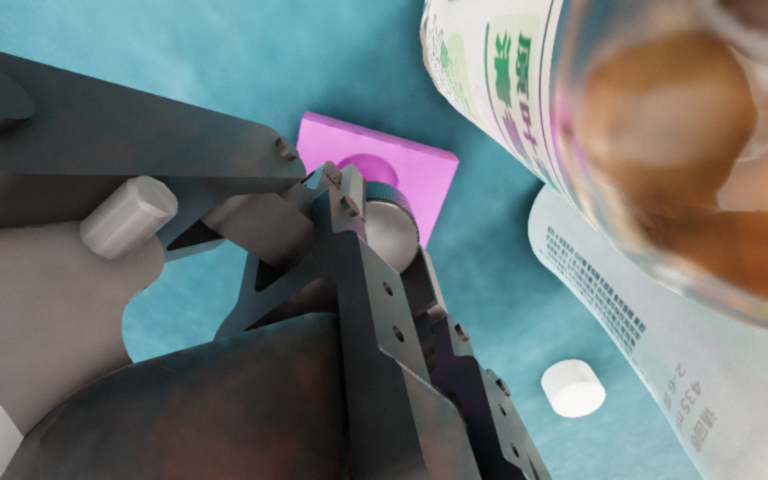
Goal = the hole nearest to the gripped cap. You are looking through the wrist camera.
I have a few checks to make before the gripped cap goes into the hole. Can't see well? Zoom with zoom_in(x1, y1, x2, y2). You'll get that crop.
zoom_in(240, 90, 460, 310)
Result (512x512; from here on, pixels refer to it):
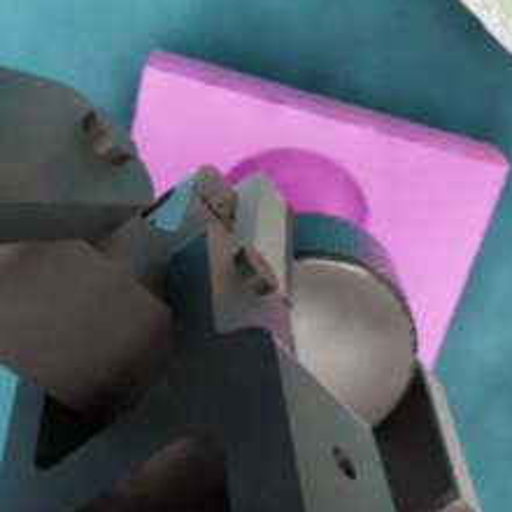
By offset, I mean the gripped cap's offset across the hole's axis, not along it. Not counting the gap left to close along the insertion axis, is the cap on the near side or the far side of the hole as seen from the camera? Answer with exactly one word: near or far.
near
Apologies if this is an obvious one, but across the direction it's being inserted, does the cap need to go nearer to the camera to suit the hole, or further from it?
further
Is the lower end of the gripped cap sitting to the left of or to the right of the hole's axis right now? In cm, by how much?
0.27 cm right
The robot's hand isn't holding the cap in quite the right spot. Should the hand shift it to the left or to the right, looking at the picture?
It should shift it to the left.
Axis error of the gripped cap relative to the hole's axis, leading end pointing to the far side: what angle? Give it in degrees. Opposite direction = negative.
2
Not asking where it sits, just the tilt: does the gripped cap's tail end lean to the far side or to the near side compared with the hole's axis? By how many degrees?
2° to the near side
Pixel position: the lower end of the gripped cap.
(305, 306)
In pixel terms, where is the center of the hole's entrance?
(288, 228)
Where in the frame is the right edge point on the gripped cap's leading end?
(403, 304)
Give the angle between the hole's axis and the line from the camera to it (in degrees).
21
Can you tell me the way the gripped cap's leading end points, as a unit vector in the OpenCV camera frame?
[-0.07, -0.45, 0.89]
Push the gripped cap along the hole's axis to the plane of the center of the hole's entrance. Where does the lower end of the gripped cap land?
(302, 214)
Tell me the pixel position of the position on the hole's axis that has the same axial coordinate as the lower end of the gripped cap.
(287, 321)
